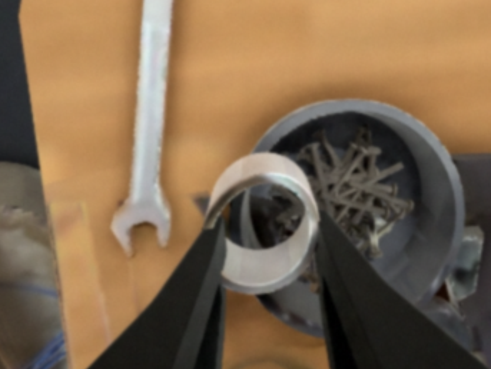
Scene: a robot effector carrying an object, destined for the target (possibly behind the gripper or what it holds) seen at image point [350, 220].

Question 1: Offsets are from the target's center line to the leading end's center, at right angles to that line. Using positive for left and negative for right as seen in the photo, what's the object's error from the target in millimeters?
+24 mm
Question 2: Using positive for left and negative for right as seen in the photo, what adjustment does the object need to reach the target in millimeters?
-24 mm
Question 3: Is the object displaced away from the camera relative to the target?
No
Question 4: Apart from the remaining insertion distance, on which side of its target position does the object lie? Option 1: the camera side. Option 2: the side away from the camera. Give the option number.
1
